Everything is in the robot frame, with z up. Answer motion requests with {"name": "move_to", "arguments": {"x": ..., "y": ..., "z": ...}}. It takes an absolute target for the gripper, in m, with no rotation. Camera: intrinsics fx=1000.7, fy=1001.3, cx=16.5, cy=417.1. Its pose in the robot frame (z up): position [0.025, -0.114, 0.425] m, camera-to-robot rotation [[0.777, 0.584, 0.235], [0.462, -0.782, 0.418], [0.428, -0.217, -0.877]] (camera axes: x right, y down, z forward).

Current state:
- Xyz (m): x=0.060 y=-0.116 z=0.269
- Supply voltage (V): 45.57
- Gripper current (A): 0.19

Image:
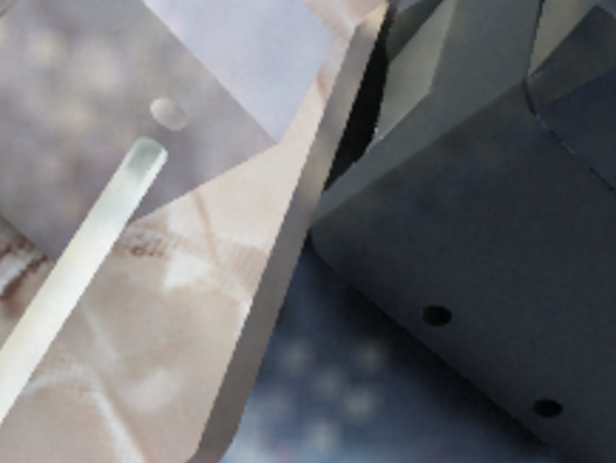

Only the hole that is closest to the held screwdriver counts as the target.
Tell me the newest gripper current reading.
0.19 A
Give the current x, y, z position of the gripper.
x=0.060 y=-0.116 z=0.269
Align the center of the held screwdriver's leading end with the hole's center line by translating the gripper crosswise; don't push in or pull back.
{"name": "move_to", "arguments": {"x": 0.060, "y": -0.116, "z": 0.269}}
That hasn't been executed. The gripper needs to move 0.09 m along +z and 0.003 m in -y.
{"name": "move_to", "arguments": {"x": 0.060, "y": -0.119, "z": 0.359}}
